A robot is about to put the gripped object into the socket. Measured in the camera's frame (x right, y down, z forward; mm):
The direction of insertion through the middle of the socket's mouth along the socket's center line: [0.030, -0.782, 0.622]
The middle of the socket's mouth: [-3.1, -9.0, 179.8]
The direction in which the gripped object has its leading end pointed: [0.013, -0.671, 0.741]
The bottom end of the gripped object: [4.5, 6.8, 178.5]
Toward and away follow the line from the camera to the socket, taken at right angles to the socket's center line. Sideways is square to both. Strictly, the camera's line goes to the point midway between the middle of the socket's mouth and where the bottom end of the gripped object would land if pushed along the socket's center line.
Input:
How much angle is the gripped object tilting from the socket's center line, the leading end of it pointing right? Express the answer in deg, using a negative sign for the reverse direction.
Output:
-1

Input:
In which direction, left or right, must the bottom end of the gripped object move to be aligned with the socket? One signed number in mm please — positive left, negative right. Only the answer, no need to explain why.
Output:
+8.1

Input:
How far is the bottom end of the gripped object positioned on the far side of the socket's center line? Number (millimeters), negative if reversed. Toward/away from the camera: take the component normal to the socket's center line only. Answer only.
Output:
+8.7

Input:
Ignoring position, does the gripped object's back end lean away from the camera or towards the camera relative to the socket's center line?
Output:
towards
